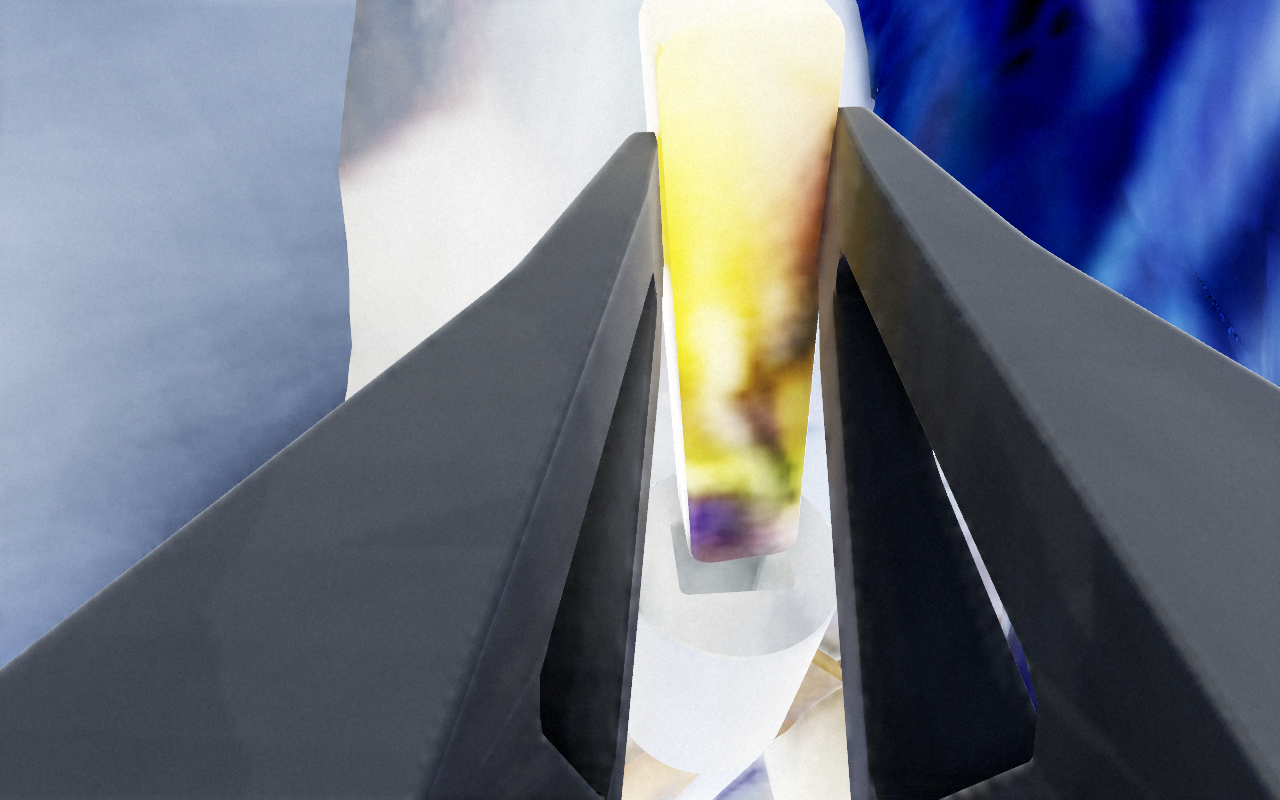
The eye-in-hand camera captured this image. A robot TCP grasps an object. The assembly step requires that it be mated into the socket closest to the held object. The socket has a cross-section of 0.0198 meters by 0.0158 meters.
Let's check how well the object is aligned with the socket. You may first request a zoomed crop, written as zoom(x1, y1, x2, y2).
zoom(630, 140, 1080, 590)
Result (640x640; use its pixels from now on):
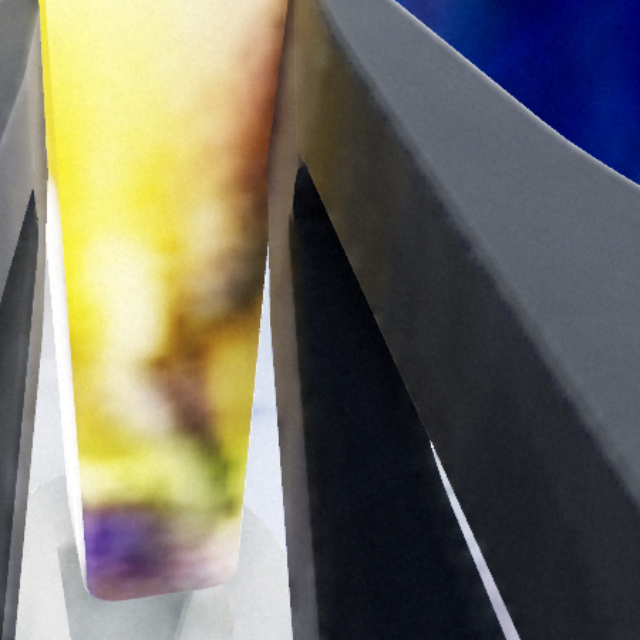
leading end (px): (150, 550)
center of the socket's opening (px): (143, 585)
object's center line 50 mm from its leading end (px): (151, 218)
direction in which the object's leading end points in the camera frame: [0.09, 0.71, 0.70]
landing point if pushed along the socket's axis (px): (146, 570)
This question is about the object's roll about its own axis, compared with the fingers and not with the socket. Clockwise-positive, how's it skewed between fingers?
-11°
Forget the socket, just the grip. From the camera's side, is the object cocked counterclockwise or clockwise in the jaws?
counterclockwise
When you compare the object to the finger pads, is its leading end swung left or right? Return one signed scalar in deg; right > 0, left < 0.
2
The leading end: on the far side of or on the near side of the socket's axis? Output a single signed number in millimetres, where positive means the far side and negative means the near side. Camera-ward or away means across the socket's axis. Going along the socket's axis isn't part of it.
2.2
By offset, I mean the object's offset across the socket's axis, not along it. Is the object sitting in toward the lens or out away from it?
out
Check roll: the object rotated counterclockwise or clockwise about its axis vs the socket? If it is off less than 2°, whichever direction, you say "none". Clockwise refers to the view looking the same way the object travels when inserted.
none
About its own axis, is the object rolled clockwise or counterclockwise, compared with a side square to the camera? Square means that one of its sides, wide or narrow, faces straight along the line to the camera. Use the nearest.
counterclockwise
